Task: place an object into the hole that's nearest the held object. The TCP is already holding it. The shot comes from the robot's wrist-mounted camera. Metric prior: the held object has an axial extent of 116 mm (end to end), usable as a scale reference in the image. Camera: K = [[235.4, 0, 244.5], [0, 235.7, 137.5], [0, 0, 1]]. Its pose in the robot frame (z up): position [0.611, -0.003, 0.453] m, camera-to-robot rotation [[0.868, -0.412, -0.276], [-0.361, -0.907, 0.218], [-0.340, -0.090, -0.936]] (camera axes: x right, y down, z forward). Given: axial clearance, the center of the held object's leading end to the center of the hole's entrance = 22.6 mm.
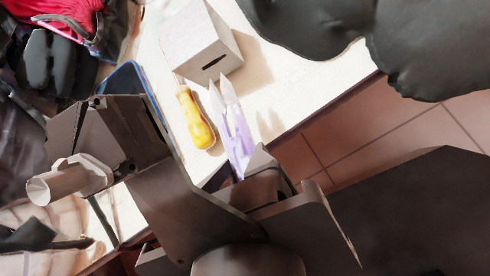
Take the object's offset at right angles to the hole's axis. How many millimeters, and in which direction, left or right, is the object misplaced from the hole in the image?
3.3 mm, left
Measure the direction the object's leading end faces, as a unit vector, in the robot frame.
[0.01, 1.00, -0.07]
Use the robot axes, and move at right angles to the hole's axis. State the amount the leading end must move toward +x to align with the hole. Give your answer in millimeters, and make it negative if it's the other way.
-1.4
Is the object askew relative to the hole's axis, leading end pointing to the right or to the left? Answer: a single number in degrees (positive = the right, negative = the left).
+2
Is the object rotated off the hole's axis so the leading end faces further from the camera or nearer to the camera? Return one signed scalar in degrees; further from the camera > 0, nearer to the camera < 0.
+4
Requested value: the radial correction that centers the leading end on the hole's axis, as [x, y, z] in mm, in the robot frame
[-1.4, 0.0, -15.8]
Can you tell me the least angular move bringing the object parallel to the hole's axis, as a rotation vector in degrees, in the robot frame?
[4, 0, 1]
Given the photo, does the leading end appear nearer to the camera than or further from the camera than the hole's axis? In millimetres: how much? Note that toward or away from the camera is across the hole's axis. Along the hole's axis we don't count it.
15.6 mm nearer
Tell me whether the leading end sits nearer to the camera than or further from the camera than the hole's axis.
Nearer
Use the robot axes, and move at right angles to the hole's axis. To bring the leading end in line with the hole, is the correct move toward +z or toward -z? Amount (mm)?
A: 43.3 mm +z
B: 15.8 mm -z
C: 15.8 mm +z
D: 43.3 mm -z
B
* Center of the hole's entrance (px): (213, 62)
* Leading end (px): (215, 75)
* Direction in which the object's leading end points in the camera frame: [-0.32, -0.90, 0.28]
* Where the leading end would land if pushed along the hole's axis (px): (207, 55)
